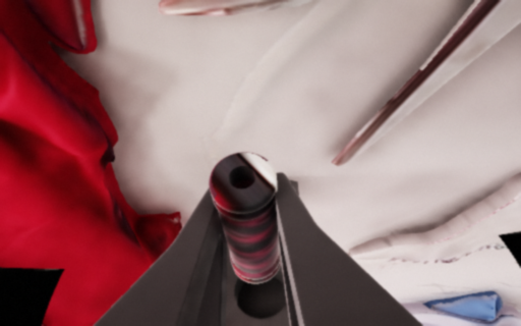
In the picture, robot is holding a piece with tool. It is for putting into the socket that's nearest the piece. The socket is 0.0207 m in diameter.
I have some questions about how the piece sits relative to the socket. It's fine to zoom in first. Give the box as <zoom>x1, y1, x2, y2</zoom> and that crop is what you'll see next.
<zoom>130, 96, 360, 326</zoom>
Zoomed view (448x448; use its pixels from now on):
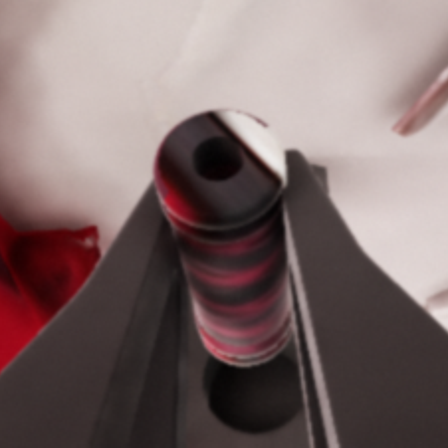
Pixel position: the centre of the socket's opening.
(255, 379)
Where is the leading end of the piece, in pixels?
(245, 320)
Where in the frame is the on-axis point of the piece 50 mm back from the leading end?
(220, 175)
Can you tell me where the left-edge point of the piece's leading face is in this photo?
(198, 329)
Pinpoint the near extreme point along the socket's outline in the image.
(265, 432)
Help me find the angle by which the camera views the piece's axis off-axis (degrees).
23°
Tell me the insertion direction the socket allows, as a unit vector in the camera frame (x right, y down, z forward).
[0.07, 0.60, 0.80]
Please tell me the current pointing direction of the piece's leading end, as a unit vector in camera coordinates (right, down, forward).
[0.06, 0.57, 0.82]
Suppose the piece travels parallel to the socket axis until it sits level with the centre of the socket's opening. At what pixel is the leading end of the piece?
(251, 352)
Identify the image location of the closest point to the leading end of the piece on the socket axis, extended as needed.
(250, 348)
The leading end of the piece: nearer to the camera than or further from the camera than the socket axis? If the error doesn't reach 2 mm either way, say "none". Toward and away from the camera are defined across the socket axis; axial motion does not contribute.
further
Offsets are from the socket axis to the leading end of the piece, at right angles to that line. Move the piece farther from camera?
No
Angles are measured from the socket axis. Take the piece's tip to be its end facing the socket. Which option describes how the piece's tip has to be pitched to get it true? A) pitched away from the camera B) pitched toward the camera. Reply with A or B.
B
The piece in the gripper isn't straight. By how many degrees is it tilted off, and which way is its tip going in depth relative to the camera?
2°, tip away from the camera
